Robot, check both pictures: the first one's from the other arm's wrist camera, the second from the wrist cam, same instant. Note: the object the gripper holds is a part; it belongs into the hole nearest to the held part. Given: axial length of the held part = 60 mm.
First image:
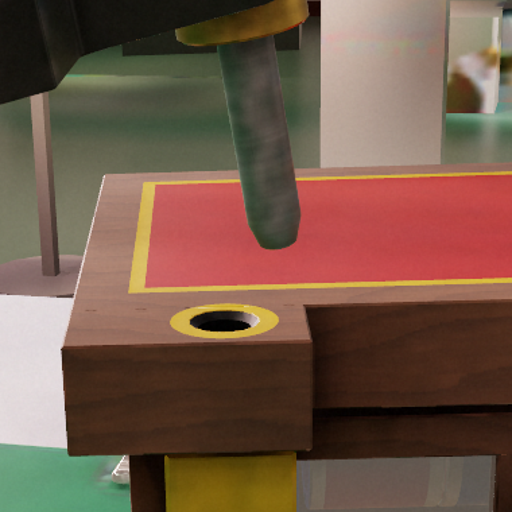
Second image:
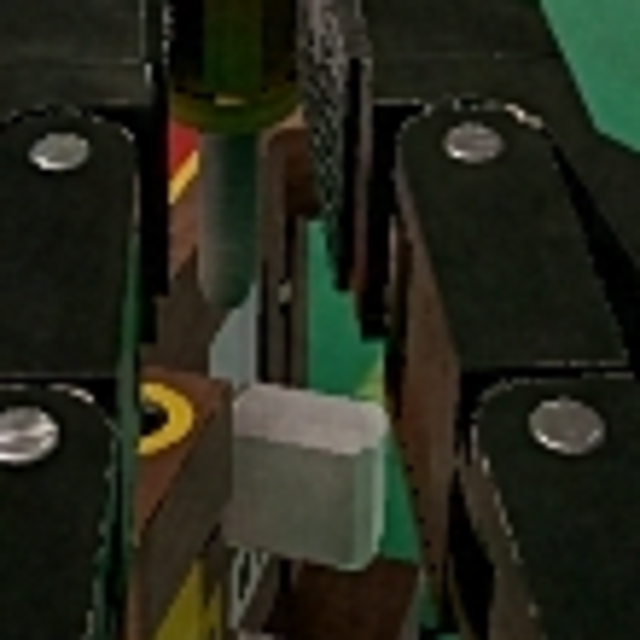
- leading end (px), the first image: (278, 244)
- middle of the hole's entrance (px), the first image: (224, 320)
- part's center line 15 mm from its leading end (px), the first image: (256, 112)
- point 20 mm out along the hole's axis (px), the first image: (220, 154)
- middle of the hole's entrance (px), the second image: (128, 416)
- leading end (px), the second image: (226, 299)
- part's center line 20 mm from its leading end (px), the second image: (228, 131)
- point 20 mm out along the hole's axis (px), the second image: (125, 238)
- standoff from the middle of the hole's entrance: 11.6 mm
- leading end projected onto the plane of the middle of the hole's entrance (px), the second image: (226, 399)
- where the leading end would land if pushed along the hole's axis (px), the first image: (279, 342)

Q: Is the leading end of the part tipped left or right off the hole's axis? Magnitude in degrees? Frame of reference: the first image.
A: right, 9°

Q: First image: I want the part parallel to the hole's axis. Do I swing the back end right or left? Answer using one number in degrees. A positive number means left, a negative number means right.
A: -9

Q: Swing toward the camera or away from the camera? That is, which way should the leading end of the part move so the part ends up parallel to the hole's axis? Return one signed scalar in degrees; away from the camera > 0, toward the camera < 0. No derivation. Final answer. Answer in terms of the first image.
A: -3

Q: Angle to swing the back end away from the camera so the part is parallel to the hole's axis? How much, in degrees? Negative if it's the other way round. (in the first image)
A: 3

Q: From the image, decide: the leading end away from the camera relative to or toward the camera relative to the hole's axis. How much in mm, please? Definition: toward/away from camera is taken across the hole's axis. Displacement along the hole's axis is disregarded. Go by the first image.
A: toward, 8.3 mm

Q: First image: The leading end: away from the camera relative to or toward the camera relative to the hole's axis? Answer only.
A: toward
